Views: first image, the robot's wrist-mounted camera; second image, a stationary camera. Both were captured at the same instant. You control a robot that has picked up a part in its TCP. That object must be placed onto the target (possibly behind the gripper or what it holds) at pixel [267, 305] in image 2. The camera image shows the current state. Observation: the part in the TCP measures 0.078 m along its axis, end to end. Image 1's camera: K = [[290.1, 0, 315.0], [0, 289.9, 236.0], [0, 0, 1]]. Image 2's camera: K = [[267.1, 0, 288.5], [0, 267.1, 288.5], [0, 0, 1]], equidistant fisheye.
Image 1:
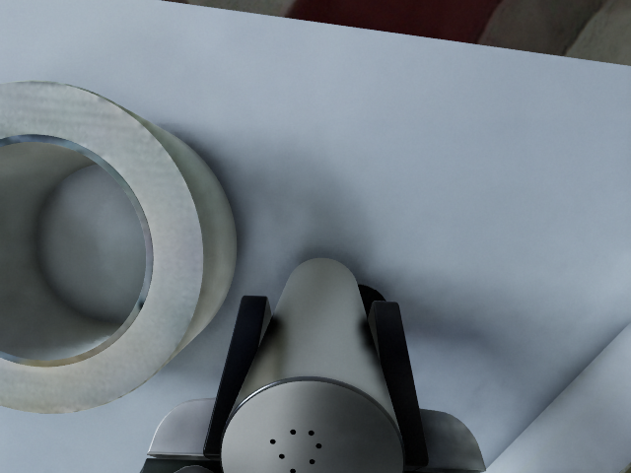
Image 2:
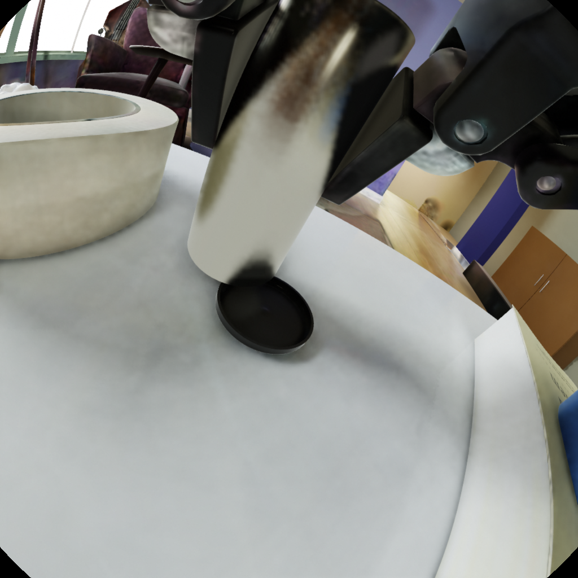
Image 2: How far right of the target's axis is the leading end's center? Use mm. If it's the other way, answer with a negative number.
-17
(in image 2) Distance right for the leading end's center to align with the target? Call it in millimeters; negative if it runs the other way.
17
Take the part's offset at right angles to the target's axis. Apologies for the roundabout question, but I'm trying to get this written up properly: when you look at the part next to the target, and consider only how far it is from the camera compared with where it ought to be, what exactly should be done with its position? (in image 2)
Move it closer to the camera
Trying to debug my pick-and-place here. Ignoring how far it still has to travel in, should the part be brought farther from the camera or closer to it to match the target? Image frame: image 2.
Closer
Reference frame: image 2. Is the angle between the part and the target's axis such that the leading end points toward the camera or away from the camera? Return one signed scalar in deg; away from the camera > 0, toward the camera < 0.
6
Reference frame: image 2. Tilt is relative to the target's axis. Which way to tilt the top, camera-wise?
Away from the camera.
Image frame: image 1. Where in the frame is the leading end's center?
(321, 293)
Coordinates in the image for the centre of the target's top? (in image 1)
(355, 319)
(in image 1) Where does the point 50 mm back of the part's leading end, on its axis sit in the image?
(317, 363)
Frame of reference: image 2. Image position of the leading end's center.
(234, 249)
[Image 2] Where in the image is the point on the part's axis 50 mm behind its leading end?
(300, 103)
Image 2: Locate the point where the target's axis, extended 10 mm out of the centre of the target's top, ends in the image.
(280, 282)
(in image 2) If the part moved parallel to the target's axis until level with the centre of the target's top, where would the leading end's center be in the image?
(228, 264)
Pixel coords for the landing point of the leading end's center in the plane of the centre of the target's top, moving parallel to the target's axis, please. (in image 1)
(322, 289)
